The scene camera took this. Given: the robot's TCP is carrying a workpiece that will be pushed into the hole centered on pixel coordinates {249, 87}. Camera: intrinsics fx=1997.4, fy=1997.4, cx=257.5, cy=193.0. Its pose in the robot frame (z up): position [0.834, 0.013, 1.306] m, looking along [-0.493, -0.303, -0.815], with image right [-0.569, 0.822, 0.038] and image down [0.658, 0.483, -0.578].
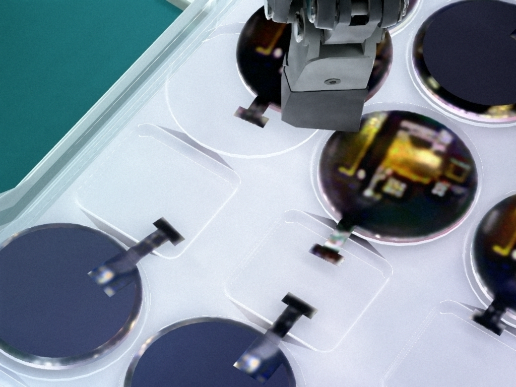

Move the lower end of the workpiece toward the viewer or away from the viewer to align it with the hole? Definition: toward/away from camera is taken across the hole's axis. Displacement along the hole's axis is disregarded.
Toward
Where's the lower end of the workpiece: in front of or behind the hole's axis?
Behind
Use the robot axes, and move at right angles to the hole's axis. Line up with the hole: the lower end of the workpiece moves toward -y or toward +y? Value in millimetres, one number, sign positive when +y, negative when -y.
-11.3
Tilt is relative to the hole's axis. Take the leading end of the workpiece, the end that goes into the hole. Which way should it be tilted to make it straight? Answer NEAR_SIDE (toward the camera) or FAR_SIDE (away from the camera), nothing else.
NEAR_SIDE
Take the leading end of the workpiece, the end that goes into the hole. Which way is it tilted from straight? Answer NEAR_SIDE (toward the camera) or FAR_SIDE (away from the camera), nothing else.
FAR_SIDE
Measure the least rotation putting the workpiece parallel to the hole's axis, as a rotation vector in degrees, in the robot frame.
[-4, -4, 0]
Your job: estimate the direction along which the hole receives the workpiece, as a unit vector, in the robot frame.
[0.00, 0.00, -1.00]
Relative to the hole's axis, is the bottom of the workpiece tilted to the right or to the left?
Right
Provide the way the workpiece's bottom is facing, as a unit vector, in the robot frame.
[-0.07, 0.06, -1.00]
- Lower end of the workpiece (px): (314, 56)
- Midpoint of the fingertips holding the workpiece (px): (311, 57)
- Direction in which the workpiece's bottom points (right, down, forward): [0.05, 0.56, 0.83]
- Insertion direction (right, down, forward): [-0.04, 0.58, 0.82]
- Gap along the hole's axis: 6.6 mm
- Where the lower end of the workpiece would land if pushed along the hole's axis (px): (312, 70)
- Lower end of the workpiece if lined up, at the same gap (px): (250, 73)
